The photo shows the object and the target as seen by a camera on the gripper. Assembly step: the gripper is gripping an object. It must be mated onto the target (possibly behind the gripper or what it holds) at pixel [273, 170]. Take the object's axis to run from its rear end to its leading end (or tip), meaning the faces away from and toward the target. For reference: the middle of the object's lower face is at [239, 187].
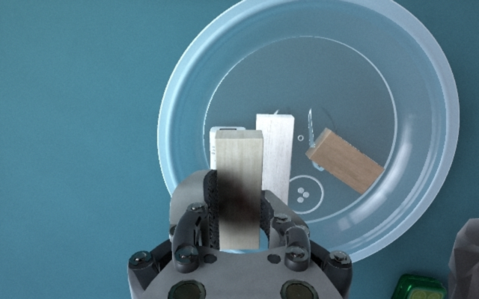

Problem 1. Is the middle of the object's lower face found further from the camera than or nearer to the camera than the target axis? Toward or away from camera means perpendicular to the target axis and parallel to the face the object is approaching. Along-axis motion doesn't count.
Nearer
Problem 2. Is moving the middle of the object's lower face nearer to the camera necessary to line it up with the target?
No
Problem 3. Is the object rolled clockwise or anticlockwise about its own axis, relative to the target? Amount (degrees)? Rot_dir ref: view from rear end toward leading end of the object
1° anticlockwise
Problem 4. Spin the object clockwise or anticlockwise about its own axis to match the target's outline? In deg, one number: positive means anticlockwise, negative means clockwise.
-1
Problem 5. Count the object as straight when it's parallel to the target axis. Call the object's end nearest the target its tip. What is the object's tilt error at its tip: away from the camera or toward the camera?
The tip is off by 9° toward the camera.
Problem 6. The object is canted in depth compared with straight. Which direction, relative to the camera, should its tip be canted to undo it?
Away from the camera
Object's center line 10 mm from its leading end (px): [239, 196]
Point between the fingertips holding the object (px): [239, 197]
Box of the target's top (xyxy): [253, 116, 295, 217]
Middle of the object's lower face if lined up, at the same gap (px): [279, 189]
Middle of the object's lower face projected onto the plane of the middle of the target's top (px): [238, 168]
